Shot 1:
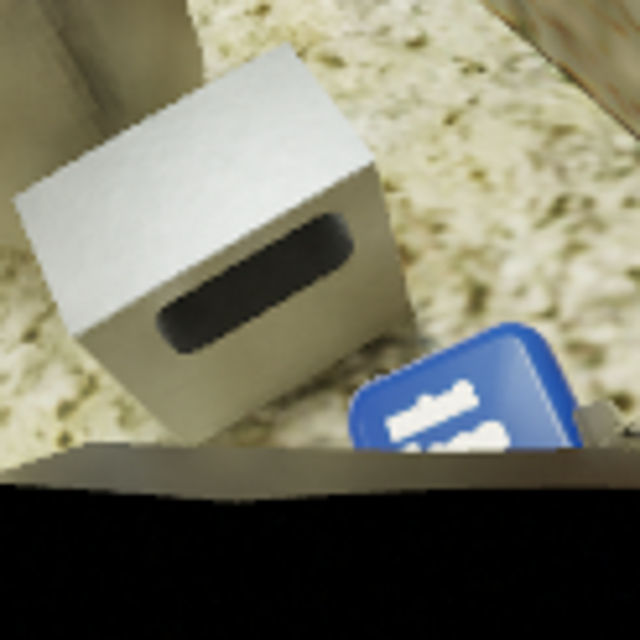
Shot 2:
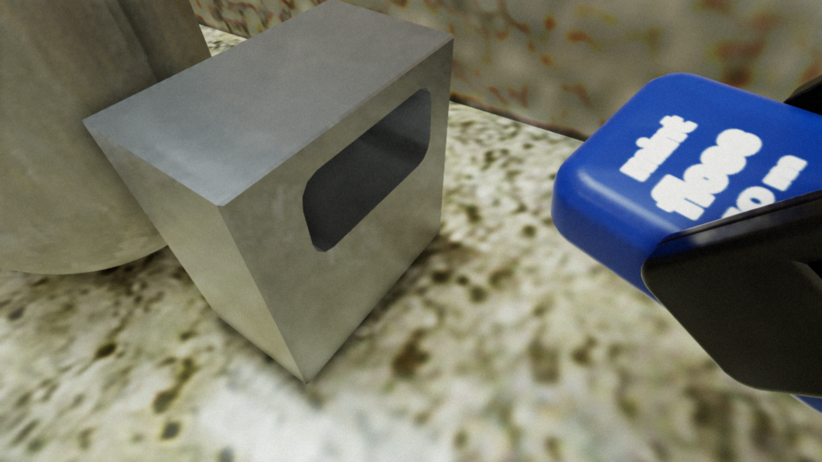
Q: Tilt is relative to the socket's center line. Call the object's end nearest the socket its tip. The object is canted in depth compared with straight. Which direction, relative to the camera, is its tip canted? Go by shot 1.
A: Away from the camera

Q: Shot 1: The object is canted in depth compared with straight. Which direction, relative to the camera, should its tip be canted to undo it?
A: Toward the camera

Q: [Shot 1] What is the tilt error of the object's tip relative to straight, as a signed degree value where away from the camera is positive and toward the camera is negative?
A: +3°

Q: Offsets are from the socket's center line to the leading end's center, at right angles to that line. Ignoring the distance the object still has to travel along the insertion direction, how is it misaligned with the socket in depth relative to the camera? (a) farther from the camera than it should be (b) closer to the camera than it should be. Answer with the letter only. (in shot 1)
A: b

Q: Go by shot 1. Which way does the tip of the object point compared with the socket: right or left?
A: Right

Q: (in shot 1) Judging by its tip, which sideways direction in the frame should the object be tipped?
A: Left

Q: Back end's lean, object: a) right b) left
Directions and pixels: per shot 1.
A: b

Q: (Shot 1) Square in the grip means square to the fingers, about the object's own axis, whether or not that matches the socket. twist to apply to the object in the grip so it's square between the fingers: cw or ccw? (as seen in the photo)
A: cw

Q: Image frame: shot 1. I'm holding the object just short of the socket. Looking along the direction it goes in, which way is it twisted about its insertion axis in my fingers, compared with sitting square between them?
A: Counterclockwise

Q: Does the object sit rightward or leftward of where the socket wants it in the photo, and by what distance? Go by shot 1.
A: Rightward, 20.4 mm

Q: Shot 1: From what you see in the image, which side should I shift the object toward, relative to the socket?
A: The left

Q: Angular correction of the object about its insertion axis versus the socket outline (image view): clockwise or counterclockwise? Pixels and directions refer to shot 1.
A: clockwise

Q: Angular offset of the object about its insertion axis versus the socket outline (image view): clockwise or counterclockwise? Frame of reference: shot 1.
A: counterclockwise
